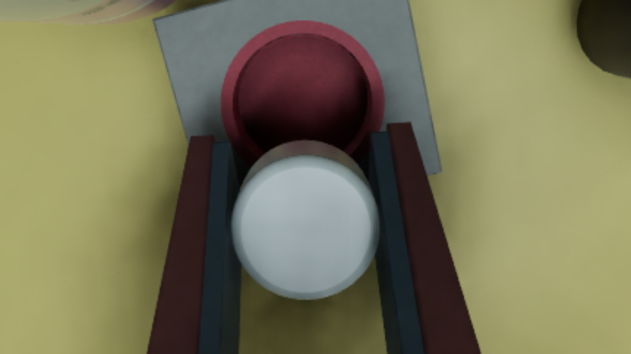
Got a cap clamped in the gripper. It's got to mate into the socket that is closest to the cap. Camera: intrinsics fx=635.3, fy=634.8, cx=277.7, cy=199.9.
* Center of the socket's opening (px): (302, 105)
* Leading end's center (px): (305, 205)
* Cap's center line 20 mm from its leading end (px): (305, 230)
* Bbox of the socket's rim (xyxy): [232, 33, 372, 173]
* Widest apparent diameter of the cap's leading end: 132 px
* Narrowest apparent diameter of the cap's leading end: 128 px
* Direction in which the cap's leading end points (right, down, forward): [0.04, -0.20, 0.98]
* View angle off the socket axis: 5°
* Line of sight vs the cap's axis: 12°
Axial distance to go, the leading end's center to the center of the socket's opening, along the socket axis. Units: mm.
Unclear when looking along the axis: roughly 12 to 27 mm. A look from the side would help.
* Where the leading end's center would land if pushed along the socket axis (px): (306, 187)
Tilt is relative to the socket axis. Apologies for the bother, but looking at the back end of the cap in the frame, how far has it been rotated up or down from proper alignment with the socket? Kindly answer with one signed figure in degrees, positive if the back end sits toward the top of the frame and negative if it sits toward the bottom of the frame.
+2°
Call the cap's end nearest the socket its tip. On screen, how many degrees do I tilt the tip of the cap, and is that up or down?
2°, up
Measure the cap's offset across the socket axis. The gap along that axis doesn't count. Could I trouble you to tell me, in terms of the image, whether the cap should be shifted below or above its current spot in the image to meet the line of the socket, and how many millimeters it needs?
Above, 18.4 mm
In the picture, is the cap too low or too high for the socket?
It's too low in the picture.
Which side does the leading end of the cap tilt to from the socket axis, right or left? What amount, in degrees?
0°
